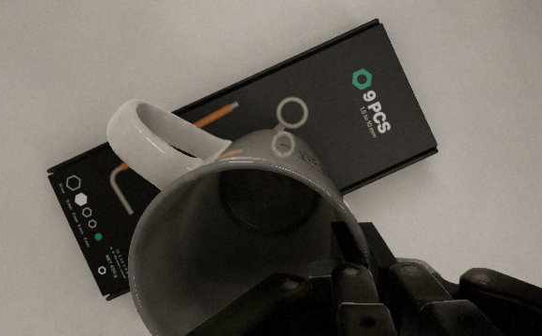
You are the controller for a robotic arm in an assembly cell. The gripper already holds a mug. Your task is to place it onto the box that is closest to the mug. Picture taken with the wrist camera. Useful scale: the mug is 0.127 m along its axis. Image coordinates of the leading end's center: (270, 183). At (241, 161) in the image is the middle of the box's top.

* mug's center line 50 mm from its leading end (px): (264, 208)
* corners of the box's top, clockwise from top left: (45, 175), (382, 21), (438, 146), (102, 298)
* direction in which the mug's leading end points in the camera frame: [0.04, -0.22, 0.97]

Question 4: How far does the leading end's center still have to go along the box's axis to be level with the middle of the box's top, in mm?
Can't tell exactly when looking along the axis: probably 0 to 19 mm. A look from the side would settle it.
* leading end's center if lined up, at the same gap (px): (240, 161)
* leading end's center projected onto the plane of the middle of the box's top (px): (270, 182)

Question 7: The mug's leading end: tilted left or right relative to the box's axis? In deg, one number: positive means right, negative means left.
2

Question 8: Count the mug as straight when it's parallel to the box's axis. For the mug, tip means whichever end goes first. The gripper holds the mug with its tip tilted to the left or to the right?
The tip is tilted to the right.

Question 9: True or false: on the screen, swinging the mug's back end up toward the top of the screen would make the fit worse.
False

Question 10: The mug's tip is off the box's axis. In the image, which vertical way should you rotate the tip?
Down

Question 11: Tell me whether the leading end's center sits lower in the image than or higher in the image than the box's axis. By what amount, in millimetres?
lower, 14.4 mm

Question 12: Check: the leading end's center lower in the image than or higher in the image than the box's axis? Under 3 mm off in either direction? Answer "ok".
lower

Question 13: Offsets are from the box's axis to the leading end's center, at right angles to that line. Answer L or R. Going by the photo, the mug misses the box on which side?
R

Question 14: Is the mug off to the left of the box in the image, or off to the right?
It's off to the right.
